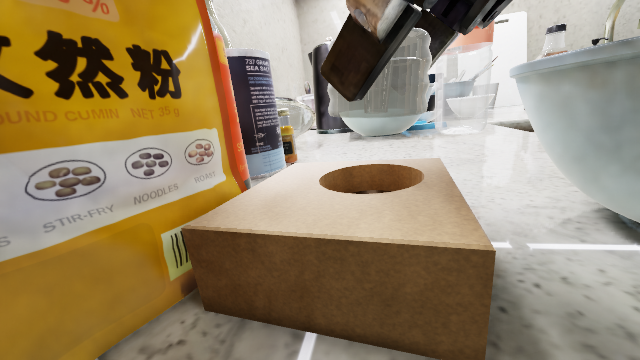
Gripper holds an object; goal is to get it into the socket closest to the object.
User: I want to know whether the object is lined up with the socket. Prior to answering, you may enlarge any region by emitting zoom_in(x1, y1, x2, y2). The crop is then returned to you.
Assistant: zoom_in(270, 30, 480, 240)
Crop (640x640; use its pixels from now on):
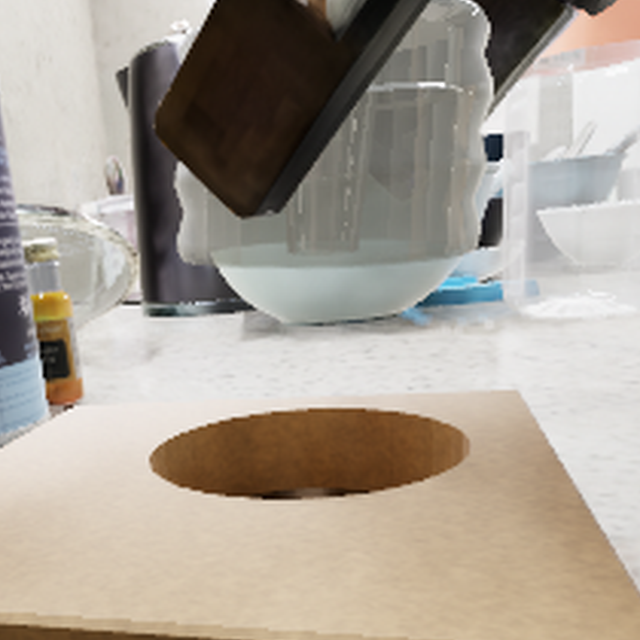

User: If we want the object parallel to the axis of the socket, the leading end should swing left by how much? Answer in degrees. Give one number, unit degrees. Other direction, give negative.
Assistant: -3.8

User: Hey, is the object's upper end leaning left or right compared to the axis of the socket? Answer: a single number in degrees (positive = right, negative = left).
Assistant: +3.8

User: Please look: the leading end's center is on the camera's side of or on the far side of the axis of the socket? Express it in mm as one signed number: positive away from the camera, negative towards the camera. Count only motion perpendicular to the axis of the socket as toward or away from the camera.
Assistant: +16.1

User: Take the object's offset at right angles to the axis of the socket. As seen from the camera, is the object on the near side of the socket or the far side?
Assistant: far

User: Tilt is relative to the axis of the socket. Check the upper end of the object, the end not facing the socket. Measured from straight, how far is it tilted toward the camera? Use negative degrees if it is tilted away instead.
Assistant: 3.0°

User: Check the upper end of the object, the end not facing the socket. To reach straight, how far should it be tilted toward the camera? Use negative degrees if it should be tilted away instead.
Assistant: -3.0°

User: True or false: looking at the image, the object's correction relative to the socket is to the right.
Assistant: False

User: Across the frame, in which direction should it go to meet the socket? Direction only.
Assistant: left
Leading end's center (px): (321, 253)
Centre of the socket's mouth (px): (303, 445)

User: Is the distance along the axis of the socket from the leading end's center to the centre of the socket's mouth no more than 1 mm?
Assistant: No
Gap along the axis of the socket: 29.4 mm
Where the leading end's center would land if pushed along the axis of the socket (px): (328, 419)
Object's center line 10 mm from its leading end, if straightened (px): (319, 191)
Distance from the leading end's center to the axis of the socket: 16.7 mm
